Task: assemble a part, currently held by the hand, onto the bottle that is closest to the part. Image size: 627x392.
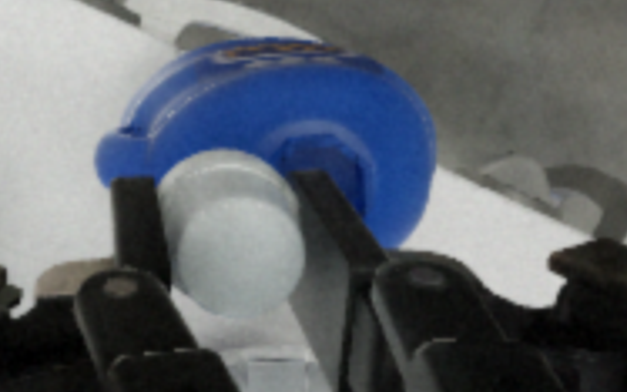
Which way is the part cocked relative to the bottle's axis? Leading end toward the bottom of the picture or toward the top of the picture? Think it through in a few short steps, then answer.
Leading end at (219, 220)
20 mm back along its center line: (236, 253)
If it were straight, that would be at (226, 244)
The difference has a component of 8.5 px toward the bottom of the picture
At about 6.42 px/mm, that's 8.5 / 6.42 = 1.3 mm
Its back end leans asin(1.3 / 20) = 4° that way, so its leading end points toward the top of the picture
Answer: up
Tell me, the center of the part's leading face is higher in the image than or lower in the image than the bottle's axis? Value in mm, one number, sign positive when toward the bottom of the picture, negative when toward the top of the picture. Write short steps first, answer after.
Leading end at (219, 220), bottle at (318, 191)
Gap along the axis ≈ 9.0 mm
Pushed straight on, it lands at (217, 211)
Its miss has a component of 22.2 px toward the bottom of the picture
Scale that way ≈ 5.52 px/mm
Offset = 22.2 / 5.52 = 4.0 mm
Answer: 4.0
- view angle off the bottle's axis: 12°
